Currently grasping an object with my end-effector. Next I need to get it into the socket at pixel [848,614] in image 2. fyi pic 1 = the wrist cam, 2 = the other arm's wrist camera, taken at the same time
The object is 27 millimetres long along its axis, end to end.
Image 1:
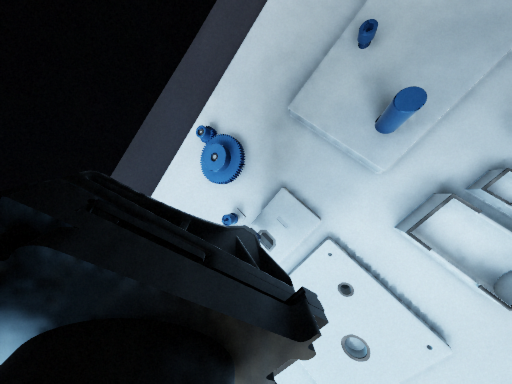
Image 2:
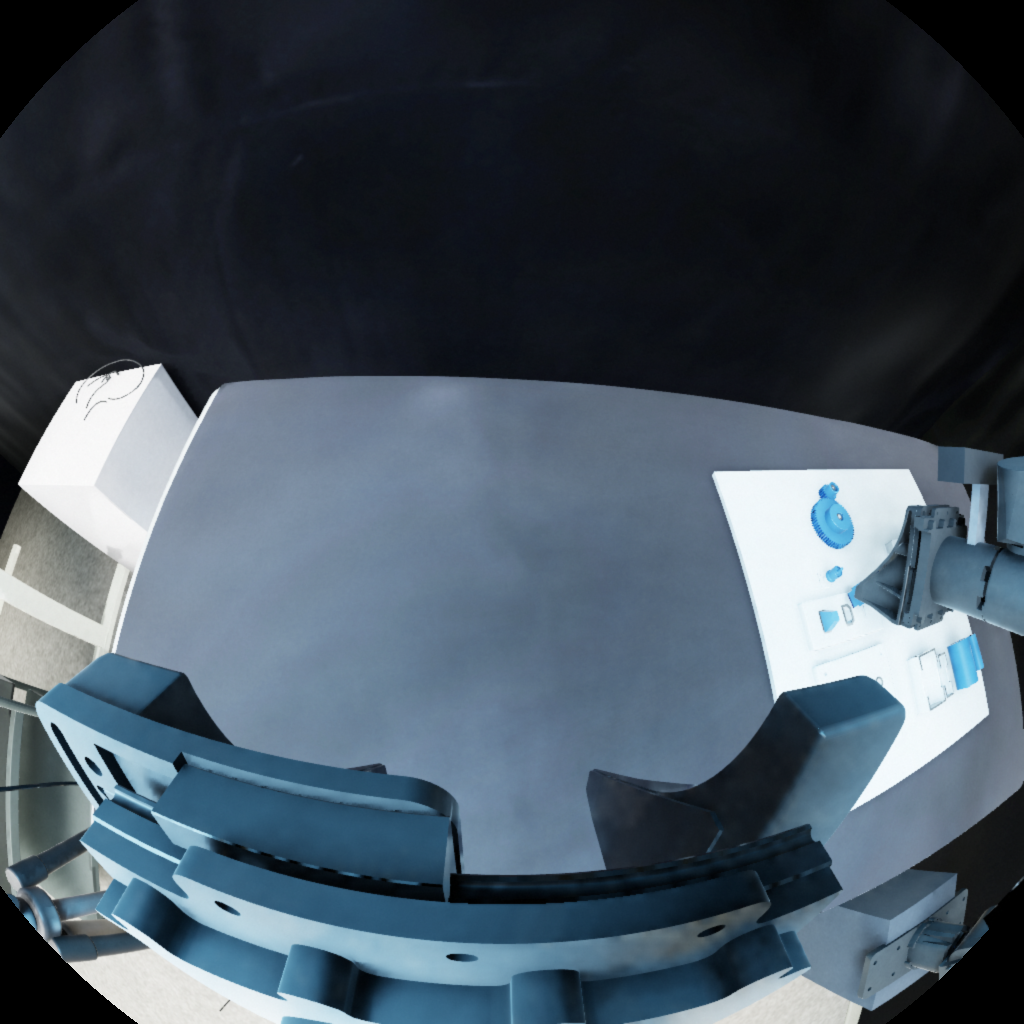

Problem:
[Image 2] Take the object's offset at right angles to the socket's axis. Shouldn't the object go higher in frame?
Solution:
No

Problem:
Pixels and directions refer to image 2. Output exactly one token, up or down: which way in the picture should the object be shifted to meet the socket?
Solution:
down

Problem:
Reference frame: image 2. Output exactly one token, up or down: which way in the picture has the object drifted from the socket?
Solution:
up
